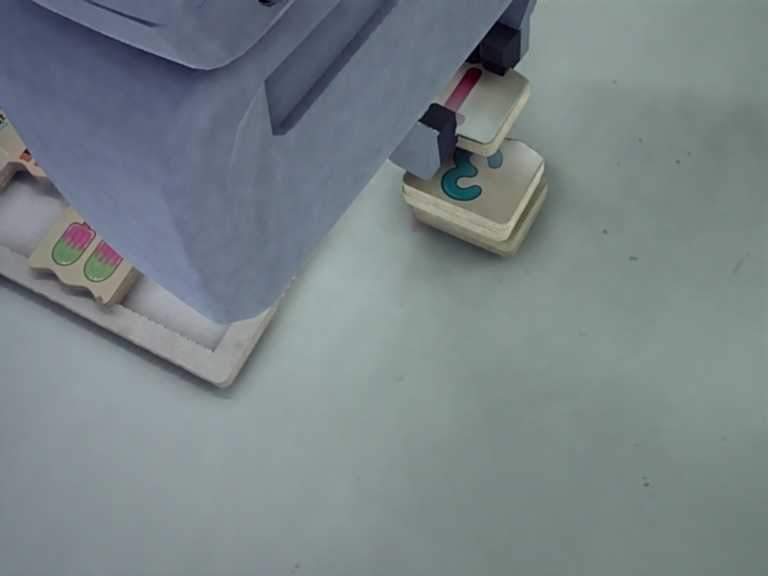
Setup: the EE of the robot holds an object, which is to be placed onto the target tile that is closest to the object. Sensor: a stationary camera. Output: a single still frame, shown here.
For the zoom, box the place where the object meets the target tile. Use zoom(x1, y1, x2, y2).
zoom(330, 0, 640, 310)
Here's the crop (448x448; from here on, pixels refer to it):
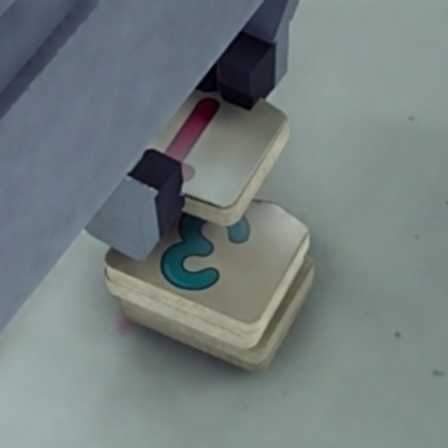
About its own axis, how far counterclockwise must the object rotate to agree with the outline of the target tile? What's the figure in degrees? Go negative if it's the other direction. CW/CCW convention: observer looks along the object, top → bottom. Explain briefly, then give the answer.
Across its bottom, its midline runs from (117, 126) to (265, 177)
Matched to the target tile, that would run from (116, 127) to (266, 176)
So it's rolled about 1° clockwise
=> 1
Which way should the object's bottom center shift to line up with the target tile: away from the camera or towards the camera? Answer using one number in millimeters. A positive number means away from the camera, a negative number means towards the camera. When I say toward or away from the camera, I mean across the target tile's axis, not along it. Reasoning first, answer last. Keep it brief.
Bottom at (189, 151), target tile at (207, 240)
Gap along the axis ≈ 3.6 mm
Pushed straight on, it lands at (190, 161)
Its miss has a component of 80.4 px away from the camera
Scale that way ≈ 3.97 px/mm
Offset = 80.4 / 3.97 = 20.3 mm
=> -20.3
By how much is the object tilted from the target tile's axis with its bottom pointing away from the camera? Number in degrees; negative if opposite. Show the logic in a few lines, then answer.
Bottom at (189, 151)
10 mm back along its center line: (183, 119)
If it were straight, that would be at (186, 120)
The difference has a component of 1.0 px away from the camera
At about 3.95 px/mm, that's 1.0 / 3.95 = 0.3 mm
Its top leans asin(0.3 / 10) = 2° that way, so its bottom points towards the camera
=> -2
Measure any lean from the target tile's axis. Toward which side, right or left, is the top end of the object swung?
left
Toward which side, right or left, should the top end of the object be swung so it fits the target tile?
right
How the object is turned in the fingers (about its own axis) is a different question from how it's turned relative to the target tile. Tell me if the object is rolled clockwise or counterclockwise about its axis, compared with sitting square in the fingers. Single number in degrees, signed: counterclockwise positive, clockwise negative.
5
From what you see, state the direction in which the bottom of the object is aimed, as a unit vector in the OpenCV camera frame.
[0.20, 0.43, 0.88]
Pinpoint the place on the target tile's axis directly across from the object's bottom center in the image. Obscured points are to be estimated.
(206, 230)
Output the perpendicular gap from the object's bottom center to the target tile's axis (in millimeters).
20.4 mm
